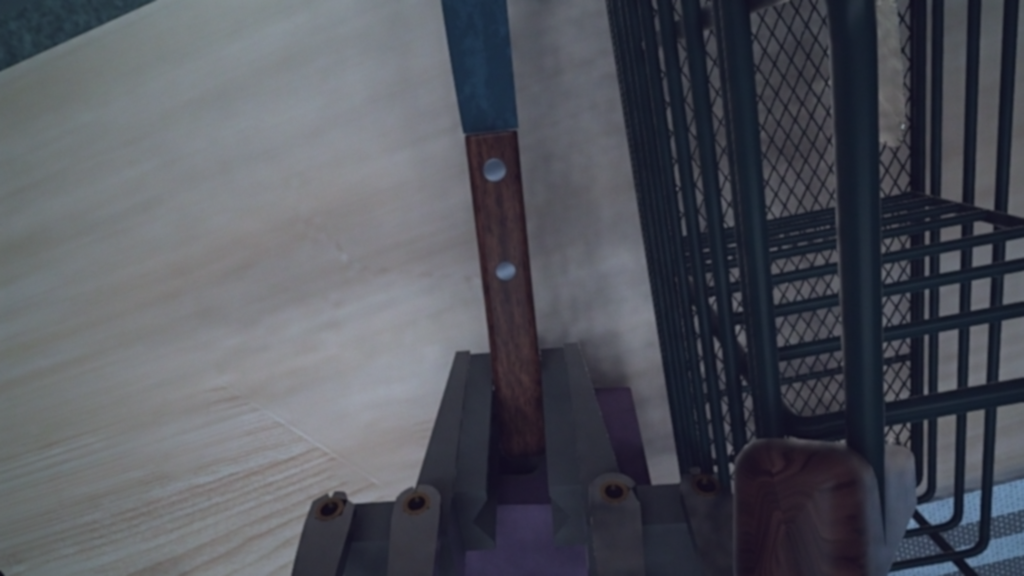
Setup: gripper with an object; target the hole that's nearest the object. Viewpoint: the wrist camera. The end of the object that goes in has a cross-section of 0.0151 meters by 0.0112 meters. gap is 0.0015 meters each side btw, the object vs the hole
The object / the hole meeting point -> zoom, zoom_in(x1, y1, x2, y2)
zoom_in(410, 260, 680, 530)
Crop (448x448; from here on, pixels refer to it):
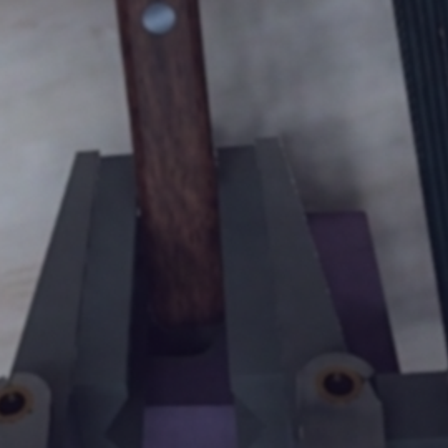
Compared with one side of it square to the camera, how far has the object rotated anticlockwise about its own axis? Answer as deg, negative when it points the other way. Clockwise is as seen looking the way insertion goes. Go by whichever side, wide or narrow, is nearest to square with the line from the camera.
-1
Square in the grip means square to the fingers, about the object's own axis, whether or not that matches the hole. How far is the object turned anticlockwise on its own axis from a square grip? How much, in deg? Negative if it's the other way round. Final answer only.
+3
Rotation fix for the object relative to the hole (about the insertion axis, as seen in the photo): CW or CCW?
CW
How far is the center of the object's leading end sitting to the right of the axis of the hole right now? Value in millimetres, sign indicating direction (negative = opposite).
+5
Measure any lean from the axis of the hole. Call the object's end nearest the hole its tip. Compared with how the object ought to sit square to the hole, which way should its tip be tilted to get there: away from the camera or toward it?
Toward it
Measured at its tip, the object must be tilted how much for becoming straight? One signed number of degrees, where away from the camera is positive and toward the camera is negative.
-2°
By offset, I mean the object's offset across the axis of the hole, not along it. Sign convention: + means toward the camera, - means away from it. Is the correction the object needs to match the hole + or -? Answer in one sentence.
The correction is +.
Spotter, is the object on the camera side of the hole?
No
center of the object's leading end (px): (192, 319)
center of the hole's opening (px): (165, 333)
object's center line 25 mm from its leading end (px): (179, 204)
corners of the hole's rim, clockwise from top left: (123, 312), (214, 310), (211, 355), (113, 357)
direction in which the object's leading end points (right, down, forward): [0.10, 0.94, 0.34]
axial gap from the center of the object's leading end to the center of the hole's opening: 1 mm
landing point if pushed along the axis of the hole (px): (192, 323)
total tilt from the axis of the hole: 2°
